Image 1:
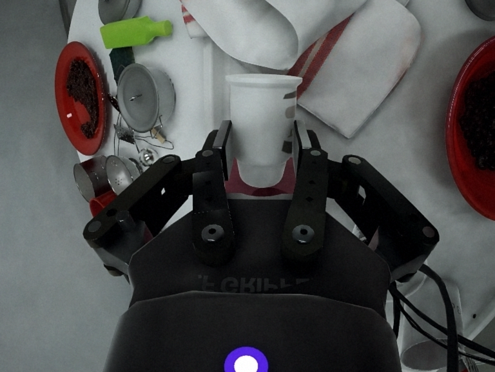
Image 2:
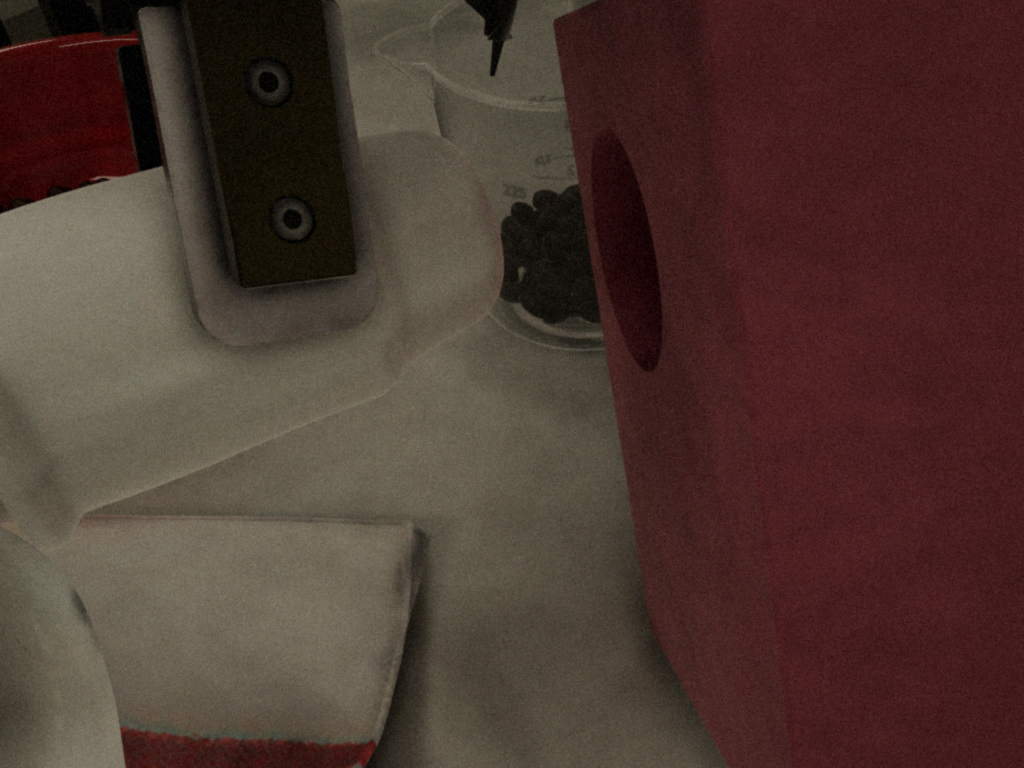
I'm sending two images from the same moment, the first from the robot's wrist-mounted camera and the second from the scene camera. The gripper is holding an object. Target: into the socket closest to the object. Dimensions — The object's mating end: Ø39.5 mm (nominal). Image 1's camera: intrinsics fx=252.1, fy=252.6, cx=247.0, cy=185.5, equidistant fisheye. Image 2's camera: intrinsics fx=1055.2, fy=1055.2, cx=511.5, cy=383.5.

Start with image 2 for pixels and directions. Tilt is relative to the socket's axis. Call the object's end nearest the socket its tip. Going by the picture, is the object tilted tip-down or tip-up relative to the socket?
tip-up
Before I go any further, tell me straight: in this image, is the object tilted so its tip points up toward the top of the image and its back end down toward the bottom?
Yes
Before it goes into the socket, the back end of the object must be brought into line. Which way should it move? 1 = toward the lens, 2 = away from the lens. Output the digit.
2
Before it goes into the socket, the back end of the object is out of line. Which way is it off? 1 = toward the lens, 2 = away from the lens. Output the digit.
1
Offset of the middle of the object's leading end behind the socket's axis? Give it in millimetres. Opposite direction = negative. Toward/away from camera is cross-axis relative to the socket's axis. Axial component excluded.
-21.7
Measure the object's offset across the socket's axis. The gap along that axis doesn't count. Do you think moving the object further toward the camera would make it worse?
Yes
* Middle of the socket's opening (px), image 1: (276, 203)
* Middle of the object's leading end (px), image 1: (260, 181)
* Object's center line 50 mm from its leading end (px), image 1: (263, 109)
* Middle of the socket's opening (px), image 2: (623, 251)
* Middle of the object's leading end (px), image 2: (475, 216)
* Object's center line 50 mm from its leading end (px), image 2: (141, 332)
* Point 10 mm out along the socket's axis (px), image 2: (567, 263)
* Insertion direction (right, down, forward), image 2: [0.97, -0.21, 0.09]
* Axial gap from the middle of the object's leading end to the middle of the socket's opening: 25.8 mm
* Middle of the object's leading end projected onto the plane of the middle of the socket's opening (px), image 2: (643, 182)
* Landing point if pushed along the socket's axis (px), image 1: (251, 208)
